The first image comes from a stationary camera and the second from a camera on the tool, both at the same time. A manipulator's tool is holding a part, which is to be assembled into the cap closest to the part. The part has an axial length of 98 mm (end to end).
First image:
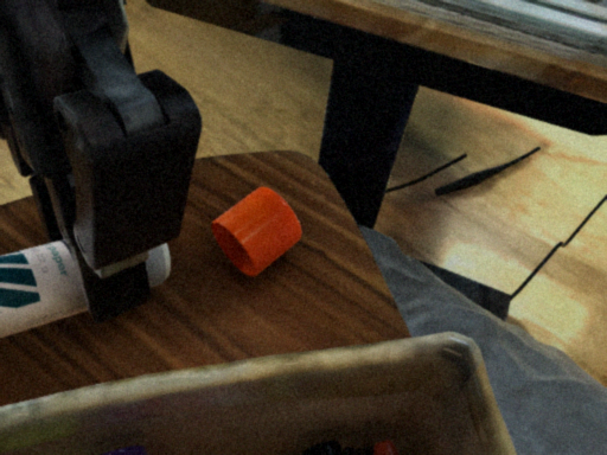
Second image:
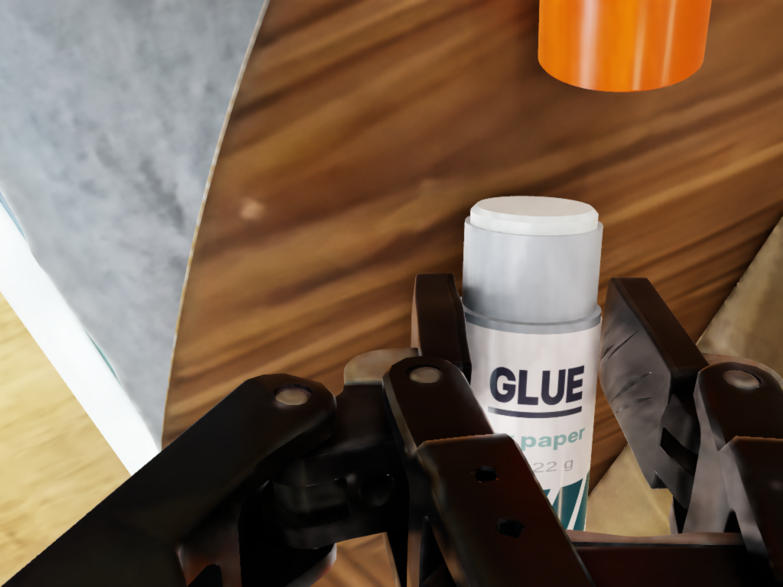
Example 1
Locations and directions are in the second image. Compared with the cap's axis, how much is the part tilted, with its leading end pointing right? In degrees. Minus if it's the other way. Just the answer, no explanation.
1

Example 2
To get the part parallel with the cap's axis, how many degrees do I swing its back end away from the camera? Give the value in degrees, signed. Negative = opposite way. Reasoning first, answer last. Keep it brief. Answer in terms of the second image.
Leading end at [534, 204]
30 mm back along its center line: [525, 363]
If it were straight, that would be at [532, 333]
The difference has a component of 40.2 px toward the camera
At about 3.45 px/mm, that's 40.2 / 3.45 = 11.7 mm
Its back end leans asin(11.7 / 30) = 23° that way, so its leading end points away from the camera
Final answer: 23

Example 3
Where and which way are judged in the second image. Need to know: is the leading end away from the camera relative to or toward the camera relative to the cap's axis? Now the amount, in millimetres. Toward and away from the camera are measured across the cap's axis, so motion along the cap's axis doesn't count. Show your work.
The second image: leading end at [534, 204], cap at [619, 56]
The first image: leading end at [158, 251], cap at [233, 249]
Let g be the gap along the axis, d the offset away from the second image's camera, and s the offset to the right in the second image
s ≈ -13.3 mm
In the second image it looks 25.6 mm out along the axis: 0.92 g - 0.4 d - 0.02 s = 25.6
In the first image it looks -17.2 mm across the axis (down is positive): 0.8 d + 0.6 s = -17.2
Solving: g = 22.5 mm, d = -11.5 mm
Final answer: toward, 11.5 mm
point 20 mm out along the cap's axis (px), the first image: [193, 280]
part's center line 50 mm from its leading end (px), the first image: [26, 289]
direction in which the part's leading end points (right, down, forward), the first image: [0.80, -0.24, 0.56]
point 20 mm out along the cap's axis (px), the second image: [611, 160]
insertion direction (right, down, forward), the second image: [-0.08, -0.79, -0.61]
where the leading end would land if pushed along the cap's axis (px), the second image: [536, 86]
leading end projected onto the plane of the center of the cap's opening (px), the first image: [204, 217]
